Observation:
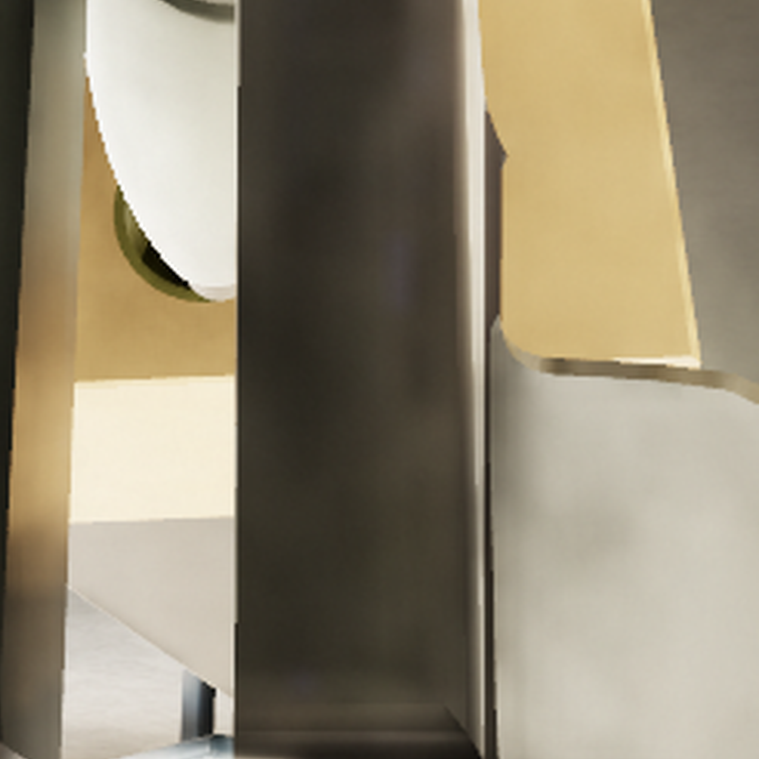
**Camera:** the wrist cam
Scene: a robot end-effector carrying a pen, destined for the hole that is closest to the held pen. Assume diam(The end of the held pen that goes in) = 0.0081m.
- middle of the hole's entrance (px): (205, 209)
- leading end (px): (219, 267)
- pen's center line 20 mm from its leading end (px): (209, 159)
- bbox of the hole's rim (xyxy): [125, 130, 285, 290]
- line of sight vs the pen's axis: 16 degrees
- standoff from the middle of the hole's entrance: 5.9 mm
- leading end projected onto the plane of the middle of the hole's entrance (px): (222, 300)
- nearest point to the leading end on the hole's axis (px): (201, 174)

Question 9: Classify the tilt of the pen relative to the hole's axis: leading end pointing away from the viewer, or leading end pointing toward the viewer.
away

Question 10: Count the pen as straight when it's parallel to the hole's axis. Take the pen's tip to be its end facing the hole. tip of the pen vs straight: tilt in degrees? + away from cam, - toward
+3°

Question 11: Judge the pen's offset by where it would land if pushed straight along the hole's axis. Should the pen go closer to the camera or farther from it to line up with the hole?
Farther

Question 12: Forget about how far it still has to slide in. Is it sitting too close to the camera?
Yes
